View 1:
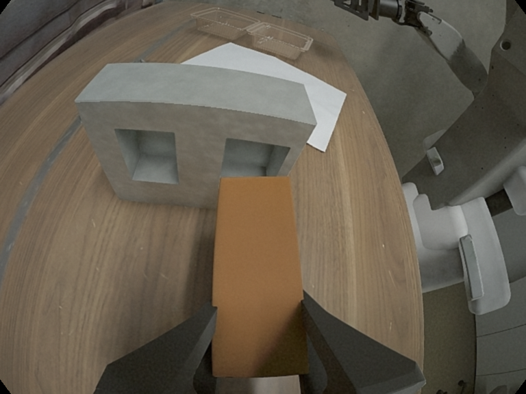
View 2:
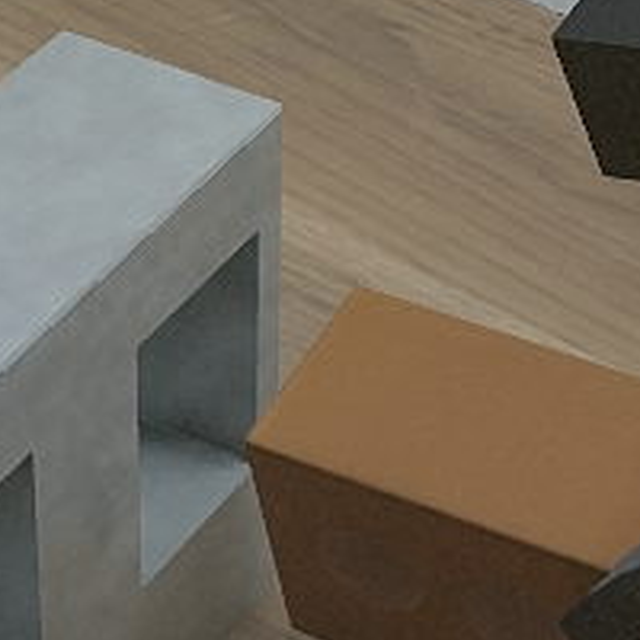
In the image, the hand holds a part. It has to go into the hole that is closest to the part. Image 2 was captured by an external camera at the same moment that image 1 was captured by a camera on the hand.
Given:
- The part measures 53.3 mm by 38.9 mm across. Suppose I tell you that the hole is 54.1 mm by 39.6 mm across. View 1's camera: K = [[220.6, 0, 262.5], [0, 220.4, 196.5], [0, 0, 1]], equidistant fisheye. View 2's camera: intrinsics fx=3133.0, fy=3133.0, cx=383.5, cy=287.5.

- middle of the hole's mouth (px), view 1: (250, 169)
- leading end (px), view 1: (255, 201)
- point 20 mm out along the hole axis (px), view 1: (250, 194)
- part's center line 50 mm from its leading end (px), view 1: (257, 278)
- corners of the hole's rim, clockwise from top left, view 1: (226, 137), (291, 147), (267, 193), (218, 188)
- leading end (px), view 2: (320, 457)
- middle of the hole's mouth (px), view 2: (199, 410)
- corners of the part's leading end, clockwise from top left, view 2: (353, 279), (393, 473), (288, 630), (240, 440)
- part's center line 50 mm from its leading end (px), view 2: (576, 547)
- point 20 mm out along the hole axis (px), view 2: (298, 447)
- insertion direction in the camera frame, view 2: [-0.87, -0.31, 0.37]
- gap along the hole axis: 22 mm
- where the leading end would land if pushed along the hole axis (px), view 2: (212, 416)
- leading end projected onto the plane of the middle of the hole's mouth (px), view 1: (254, 174)
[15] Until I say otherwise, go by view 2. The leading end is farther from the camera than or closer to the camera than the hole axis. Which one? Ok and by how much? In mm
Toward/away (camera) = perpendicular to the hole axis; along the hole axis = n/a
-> farther, 6 mm
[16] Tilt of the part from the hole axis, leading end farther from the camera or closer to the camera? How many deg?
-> farther, 3°
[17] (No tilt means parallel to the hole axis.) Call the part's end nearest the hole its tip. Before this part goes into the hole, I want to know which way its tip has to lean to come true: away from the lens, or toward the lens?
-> Toward the lens
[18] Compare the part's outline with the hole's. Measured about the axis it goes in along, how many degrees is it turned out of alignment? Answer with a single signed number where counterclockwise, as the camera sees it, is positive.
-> +14 degrees
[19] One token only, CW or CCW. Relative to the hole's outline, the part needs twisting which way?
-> CW
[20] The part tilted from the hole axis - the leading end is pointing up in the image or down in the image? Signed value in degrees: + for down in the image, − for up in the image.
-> 1
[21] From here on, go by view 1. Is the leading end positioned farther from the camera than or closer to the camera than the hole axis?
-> farther
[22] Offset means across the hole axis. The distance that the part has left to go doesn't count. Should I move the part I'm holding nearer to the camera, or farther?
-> I should move it nearer.
